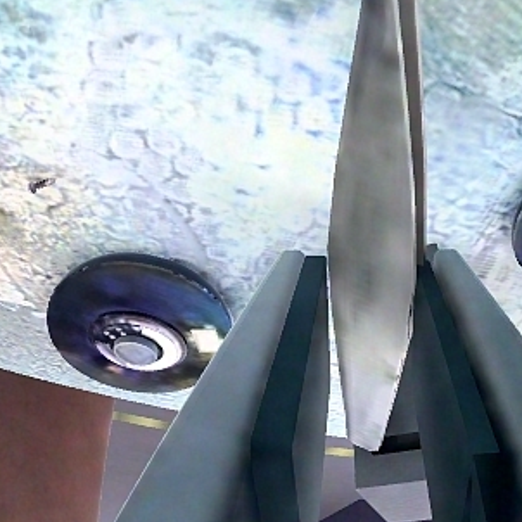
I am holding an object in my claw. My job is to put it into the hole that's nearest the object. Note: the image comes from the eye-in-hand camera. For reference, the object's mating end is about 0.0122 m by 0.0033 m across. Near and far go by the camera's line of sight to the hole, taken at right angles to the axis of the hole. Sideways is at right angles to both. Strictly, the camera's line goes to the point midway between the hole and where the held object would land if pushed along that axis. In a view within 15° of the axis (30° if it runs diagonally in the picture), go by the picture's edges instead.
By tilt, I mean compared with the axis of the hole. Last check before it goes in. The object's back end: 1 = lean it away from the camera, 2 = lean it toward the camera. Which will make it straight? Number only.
1

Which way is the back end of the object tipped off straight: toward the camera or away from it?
The back end is tipped toward the camera.

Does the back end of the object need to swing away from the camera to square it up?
Yes

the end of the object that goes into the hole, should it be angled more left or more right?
right

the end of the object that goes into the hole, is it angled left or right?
left

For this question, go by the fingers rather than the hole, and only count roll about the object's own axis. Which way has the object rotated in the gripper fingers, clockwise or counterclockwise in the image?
Clockwise

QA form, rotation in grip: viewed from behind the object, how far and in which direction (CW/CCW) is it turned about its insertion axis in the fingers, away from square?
26.5° CW

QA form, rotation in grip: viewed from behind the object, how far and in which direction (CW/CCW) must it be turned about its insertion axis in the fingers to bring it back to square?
26.5° CCW

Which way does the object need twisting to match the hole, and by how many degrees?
Counterclockwise, 29.3°

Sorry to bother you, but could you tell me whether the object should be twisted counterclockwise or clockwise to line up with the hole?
Counterclockwise

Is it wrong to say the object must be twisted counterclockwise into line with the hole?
No

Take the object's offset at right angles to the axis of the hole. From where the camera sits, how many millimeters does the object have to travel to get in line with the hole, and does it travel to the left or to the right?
7.4 mm, to the right
